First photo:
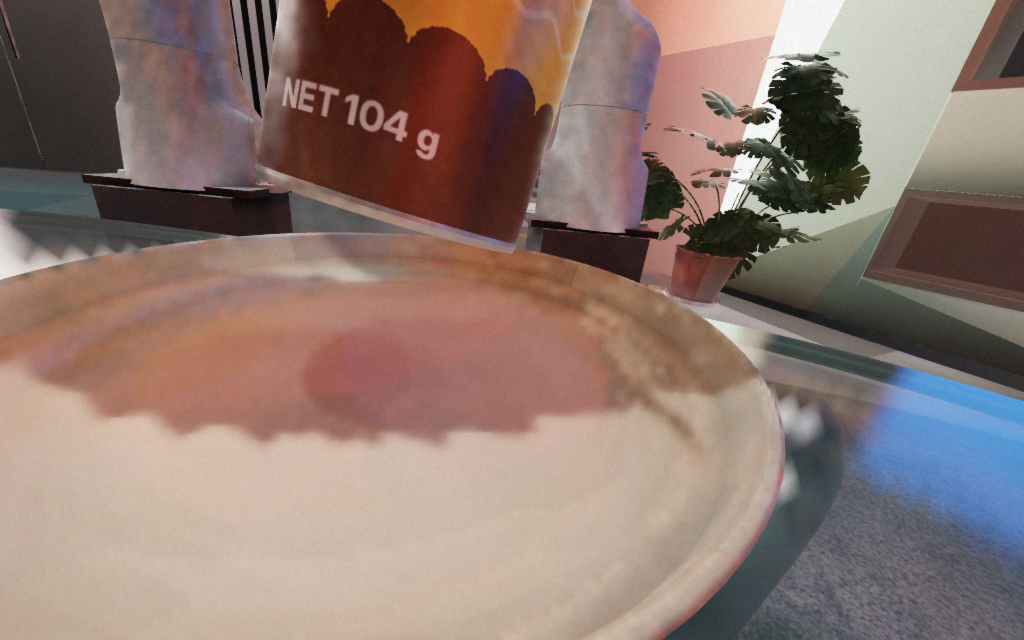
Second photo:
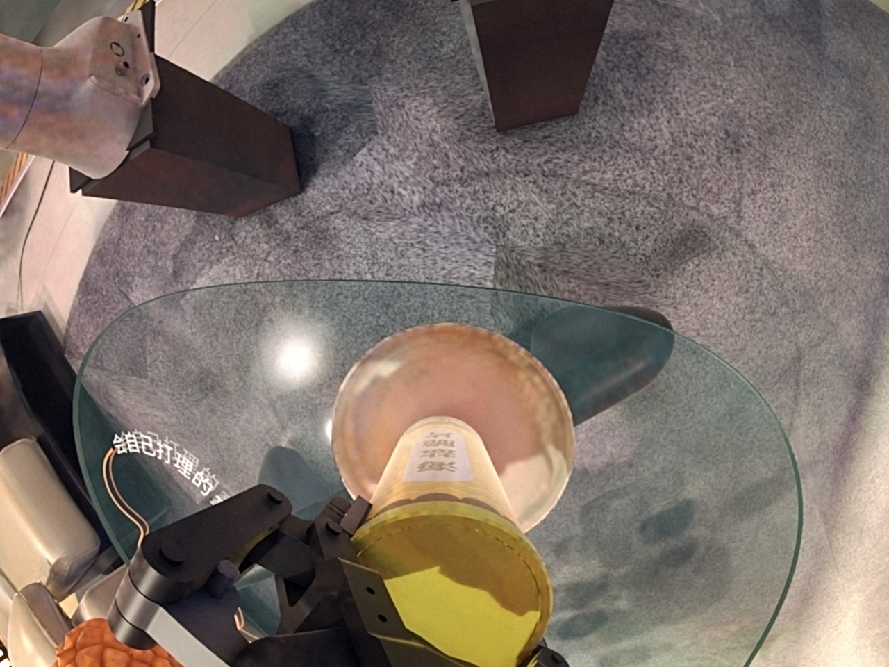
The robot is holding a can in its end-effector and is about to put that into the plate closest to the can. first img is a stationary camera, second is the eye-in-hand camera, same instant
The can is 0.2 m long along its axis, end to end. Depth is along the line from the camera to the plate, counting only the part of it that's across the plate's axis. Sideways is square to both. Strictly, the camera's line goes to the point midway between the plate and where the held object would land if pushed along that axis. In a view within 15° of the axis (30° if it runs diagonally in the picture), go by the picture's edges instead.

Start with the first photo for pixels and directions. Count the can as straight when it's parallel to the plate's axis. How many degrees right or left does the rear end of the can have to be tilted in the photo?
13° left.

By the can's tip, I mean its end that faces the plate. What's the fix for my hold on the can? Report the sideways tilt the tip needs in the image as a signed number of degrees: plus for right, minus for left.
13°

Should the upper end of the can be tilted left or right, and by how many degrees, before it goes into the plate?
Left, 13 degrees

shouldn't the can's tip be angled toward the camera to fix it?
no

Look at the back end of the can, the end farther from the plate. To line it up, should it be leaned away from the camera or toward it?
Toward it

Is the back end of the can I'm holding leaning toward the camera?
No.

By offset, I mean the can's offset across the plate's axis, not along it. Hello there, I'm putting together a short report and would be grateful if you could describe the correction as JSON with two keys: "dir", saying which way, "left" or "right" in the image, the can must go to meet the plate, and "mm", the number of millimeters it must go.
{"dir": "right", "mm": 2}

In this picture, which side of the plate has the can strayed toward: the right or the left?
It has strayed toward the left.
